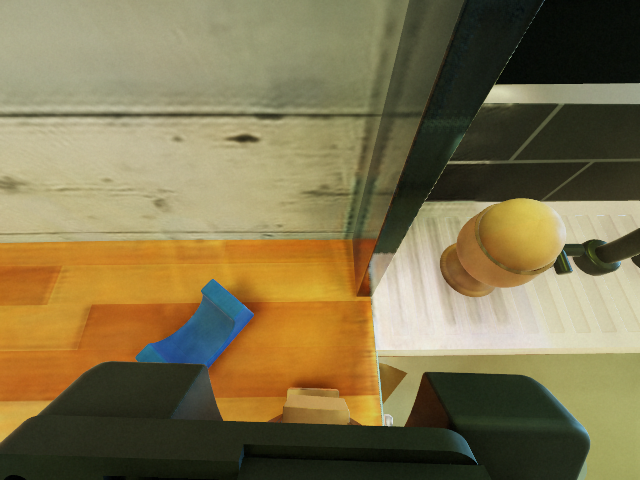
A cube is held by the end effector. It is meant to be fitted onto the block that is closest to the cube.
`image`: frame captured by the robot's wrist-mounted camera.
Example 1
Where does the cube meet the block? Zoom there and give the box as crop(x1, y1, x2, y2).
crop(230, 340, 370, 480)
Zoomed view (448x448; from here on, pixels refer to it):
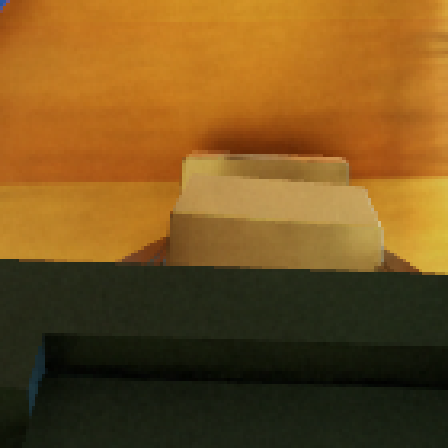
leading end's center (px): (271, 279)
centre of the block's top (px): (262, 252)
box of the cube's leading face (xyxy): [170, 172, 365, 394]
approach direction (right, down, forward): [0.00, 0.42, 0.91]
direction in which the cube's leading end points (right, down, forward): [-0.01, 0.33, 0.94]
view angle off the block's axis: 8°
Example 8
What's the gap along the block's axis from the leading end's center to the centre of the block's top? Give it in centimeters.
Hard to tell from nearly end-on: about 0.3 to 2.3 cm. A look from the side would settle it.
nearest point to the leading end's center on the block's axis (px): (261, 263)
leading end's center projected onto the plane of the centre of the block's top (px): (272, 268)
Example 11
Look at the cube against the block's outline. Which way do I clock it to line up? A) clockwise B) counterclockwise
B
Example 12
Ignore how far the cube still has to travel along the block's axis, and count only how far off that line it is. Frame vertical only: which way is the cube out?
Toward the bottom
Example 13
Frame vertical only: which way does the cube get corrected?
Toward the top
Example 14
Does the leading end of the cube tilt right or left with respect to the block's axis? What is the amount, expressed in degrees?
Can't tell exactly from this view: probably between 23° left and 6° right. A closer look or another angle would help.
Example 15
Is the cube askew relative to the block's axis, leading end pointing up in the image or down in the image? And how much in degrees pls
Unclear from this view: somewhere between 23° up and 5° down. A closer look or another angle would help.
